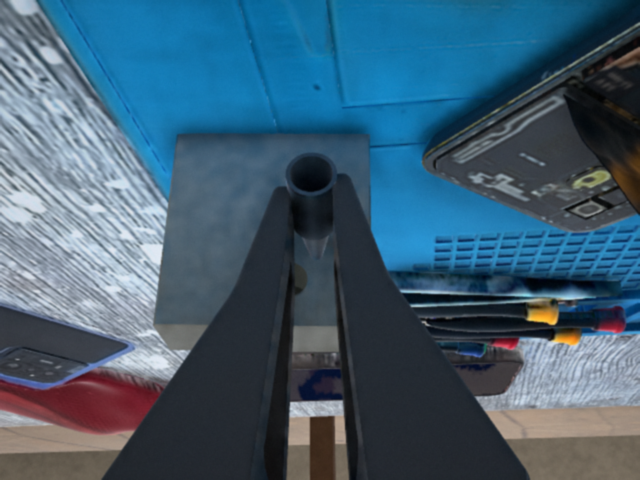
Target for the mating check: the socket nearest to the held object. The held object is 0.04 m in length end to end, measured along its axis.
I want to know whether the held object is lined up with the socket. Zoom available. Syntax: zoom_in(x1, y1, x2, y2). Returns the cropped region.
zoom_in(240, 180, 390, 330)
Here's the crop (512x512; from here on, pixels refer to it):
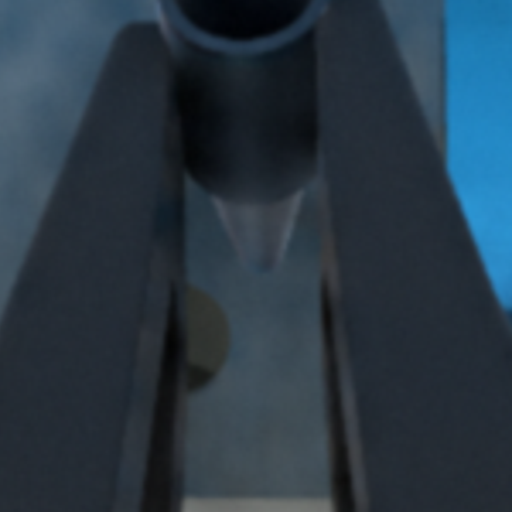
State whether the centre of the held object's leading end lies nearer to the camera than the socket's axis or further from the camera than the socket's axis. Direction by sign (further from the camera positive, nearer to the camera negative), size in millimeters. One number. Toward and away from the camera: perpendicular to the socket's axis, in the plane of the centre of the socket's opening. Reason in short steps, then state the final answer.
Leading end at (261, 258), socket at (164, 338)
Gap along the axis ≈ 4.6 mm
Pushed straight in, it lands at (263, 283)
Its miss has a component of 44.4 px further from the camera
Scale that way ≈ 12.5 px/mm
Offset = 44.4 / 12.5 = 3.6 mm
=> 3.6
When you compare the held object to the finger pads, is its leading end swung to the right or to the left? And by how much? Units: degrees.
0°
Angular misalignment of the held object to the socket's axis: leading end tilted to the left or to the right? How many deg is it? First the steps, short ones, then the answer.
Leading end at (261, 258)
30 mm back along its center line: (252, 59)
If it were straight, that would be at (250, 58)
The difference has a component of 2.5 px to the right
At about 16.33 px/mm, that's 2.5 / 16.33 = 0.2 mm
Its tail end leans asin(0.2 / 30) = 0° that way
=> 0°
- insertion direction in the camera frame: [0.02, 0.43, 0.90]
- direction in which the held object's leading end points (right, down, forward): [0.01, 0.43, 0.90]
